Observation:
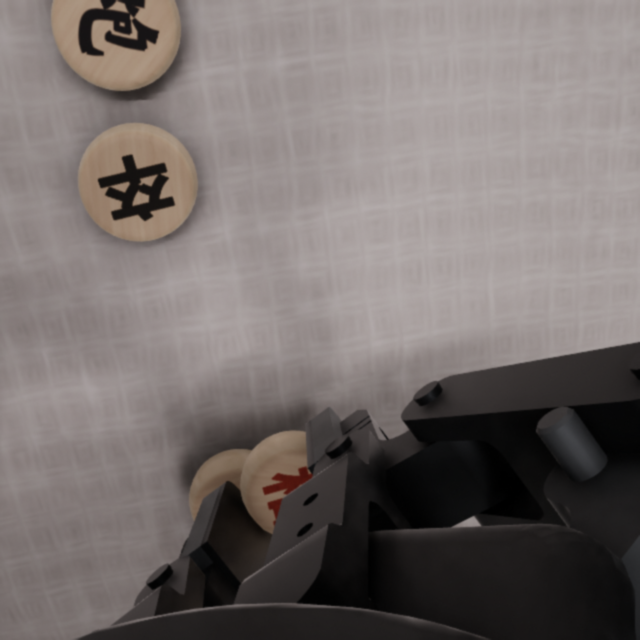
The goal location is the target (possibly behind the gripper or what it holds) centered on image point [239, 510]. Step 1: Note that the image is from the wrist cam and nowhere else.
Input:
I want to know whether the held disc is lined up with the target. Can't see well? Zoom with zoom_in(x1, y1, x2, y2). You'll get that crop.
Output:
zoom_in(110, 270, 450, 610)
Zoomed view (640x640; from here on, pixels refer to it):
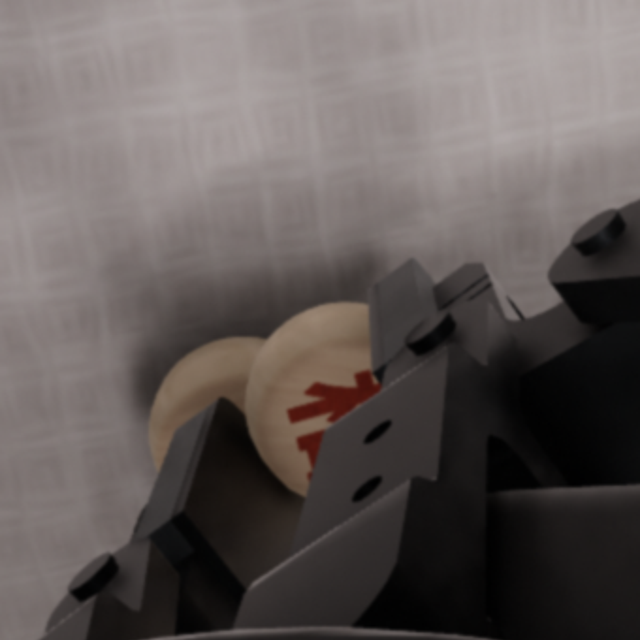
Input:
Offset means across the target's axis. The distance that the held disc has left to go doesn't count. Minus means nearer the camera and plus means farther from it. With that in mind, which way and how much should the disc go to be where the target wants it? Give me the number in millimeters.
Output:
+10.3 mm
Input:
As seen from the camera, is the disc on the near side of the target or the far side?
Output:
near
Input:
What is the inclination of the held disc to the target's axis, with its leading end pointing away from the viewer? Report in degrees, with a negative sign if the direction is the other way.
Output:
4
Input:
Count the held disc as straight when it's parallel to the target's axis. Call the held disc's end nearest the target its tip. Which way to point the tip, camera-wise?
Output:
Toward the camera.
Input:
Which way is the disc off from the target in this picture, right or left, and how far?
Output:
Right, 13.5 mm
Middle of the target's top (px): [243, 452]
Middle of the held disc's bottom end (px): [339, 381]
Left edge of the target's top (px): [154, 466]
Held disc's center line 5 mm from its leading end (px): [344, 400]
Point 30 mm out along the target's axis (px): [256, 611]
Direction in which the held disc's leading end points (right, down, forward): [-0.16, -0.30, 0.94]
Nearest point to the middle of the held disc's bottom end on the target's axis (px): [244, 464]
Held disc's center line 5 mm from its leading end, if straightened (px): [344, 403]
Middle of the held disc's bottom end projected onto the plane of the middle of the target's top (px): [337, 369]
